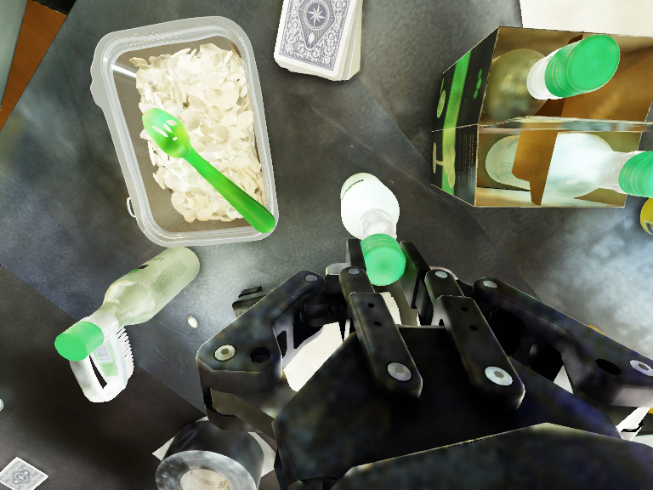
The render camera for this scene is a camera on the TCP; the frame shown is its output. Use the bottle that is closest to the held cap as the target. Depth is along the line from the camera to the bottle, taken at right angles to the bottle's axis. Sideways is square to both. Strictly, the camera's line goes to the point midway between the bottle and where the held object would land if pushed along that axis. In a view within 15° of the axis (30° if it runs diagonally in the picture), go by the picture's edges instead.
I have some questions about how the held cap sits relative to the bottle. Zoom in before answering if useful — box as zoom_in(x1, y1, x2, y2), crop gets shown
zoom_in(310, 210, 410, 310)
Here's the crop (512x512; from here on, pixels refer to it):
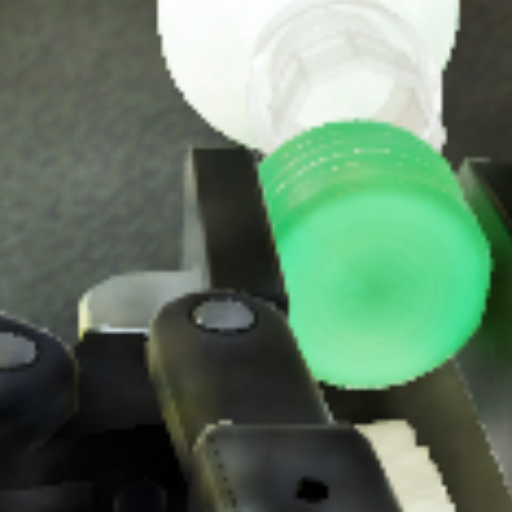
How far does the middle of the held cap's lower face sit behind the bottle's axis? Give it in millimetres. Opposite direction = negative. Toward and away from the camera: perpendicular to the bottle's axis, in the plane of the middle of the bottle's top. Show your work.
Leading end at (345, 216), bottle at (361, 138)
Gap along the axis ≈ 11.8 mm
Pushed straight on, it lands at (334, 181)
Its miss has a component of 31.0 px away from the viewer
Scale that way ≈ 7.79 px/mm
Offset = 31.0 / 7.79 = 4.0 mm
Final answer: 4.0
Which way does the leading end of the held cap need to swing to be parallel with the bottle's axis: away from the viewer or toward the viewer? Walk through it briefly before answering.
If it were straight, the held cap would be seen about 22° from end-on
It's seen about 27° from end-on
Its back end leans 27 - 22 = 5° away from the viewer, so its leading end points toward the viewer
Final answer: Away
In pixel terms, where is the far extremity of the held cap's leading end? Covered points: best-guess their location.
(381, 304)
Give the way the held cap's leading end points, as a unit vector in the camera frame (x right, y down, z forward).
[0.00, -0.41, 0.91]
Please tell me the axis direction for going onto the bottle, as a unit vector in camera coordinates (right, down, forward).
[0.04, -0.33, 0.94]
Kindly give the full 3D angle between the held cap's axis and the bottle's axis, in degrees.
5
